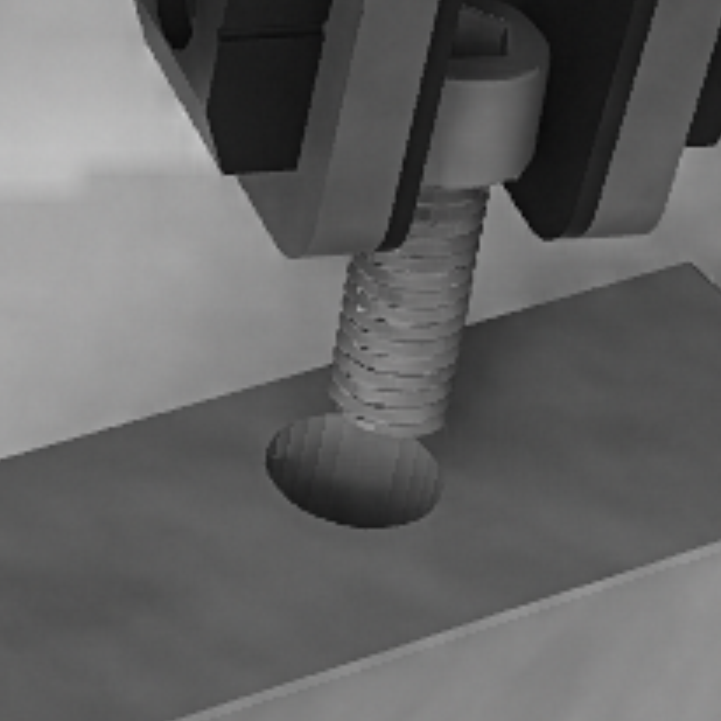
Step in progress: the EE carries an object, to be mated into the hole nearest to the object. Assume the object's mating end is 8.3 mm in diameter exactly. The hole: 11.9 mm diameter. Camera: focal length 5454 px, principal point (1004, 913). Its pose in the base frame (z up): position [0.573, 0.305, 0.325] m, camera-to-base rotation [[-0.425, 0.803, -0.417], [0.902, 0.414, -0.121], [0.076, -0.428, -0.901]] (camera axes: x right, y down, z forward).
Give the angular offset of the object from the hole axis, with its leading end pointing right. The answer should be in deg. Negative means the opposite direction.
2.2

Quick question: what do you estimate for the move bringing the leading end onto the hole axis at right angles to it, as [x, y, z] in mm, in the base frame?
[3.4, 0.0, 1.6]

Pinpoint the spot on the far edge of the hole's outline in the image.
(366, 417)

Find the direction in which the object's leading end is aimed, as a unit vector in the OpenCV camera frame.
[-0.21, 0.79, 0.57]

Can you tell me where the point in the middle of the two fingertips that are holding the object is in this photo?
(437, 76)

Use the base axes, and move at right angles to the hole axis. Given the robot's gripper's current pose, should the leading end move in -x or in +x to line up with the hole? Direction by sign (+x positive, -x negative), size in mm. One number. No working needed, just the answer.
3.4

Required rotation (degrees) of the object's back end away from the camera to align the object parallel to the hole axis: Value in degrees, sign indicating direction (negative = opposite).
-5.9

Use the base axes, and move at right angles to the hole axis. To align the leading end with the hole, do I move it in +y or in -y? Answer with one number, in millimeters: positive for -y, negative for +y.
0.0

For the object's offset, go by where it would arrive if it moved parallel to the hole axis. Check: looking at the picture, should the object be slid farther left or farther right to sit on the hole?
Farther left

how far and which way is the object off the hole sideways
1.2 mm right

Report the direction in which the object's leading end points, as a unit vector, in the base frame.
[0.49, 0.07, -0.87]

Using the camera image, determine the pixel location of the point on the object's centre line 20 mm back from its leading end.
(432, 143)

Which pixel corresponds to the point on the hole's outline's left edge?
(265, 451)

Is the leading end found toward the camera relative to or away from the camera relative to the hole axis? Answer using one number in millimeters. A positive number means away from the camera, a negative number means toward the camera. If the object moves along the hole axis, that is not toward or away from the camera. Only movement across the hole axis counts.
3.6

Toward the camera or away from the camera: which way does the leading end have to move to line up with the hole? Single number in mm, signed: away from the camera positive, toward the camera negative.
-3.6

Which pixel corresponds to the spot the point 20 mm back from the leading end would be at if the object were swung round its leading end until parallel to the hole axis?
(440, 162)

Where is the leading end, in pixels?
(387, 404)

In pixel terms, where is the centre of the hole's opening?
(354, 471)

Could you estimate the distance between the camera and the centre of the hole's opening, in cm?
36.8 cm

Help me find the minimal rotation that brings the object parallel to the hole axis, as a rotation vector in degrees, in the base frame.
[-4, 5, -2]

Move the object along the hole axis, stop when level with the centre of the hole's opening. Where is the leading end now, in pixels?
(379, 443)

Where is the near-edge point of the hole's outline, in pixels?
(342, 525)
